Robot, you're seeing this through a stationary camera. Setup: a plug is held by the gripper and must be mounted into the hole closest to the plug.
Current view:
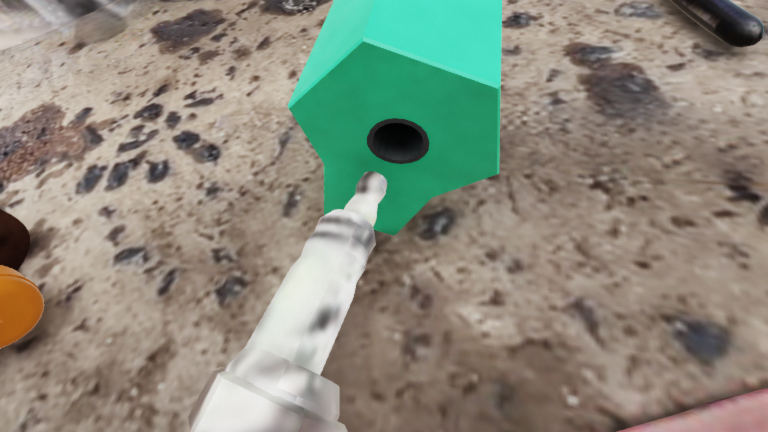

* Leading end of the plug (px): (375, 180)

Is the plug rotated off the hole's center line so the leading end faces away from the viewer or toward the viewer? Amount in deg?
1° away
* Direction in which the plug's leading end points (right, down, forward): [0.37, -0.79, 0.49]
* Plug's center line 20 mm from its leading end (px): (328, 271)
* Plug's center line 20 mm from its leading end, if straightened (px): (352, 279)

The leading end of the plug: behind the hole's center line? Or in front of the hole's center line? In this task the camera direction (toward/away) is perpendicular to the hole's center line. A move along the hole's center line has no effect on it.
In front

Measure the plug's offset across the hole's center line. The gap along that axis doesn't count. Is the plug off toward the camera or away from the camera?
toward the camera
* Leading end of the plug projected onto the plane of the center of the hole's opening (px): (390, 113)

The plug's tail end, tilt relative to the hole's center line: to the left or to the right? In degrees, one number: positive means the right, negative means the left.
-12

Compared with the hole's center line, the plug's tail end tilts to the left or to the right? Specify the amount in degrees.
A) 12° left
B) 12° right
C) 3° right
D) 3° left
A
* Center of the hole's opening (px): (397, 142)
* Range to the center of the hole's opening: 8.4 cm
